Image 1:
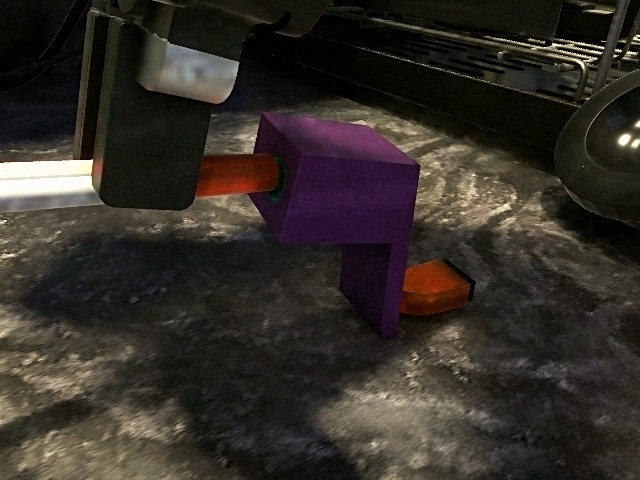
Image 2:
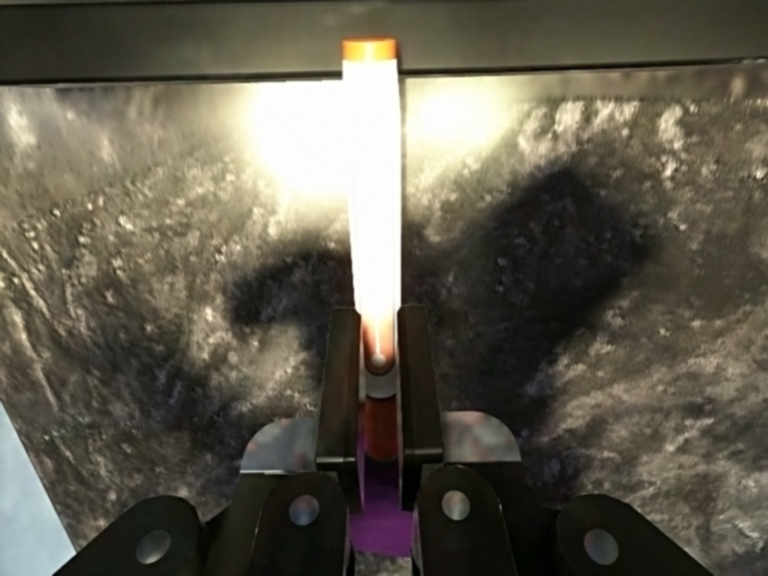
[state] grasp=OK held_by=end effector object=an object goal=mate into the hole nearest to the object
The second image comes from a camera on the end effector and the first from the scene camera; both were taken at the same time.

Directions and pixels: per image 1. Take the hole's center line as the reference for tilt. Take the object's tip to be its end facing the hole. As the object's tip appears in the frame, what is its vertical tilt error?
Tip tilted up
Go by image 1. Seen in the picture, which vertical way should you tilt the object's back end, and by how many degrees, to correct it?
Up, 6.3°
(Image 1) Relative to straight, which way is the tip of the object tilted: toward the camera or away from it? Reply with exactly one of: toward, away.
away
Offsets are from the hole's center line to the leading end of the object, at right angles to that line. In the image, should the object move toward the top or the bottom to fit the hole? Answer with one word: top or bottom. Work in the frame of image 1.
bottom
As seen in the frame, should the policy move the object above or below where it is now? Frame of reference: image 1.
Below
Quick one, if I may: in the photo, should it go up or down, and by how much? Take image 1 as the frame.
Down, 1.8 mm
